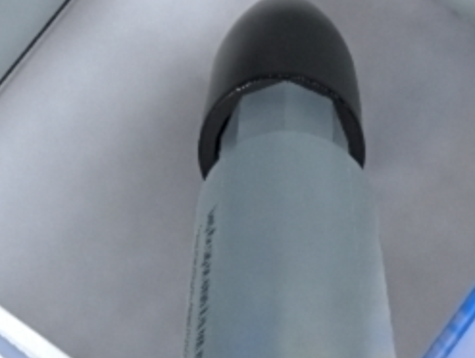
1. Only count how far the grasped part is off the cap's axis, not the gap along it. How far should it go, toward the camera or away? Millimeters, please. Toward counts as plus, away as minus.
-3 mm

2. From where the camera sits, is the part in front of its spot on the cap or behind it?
in front
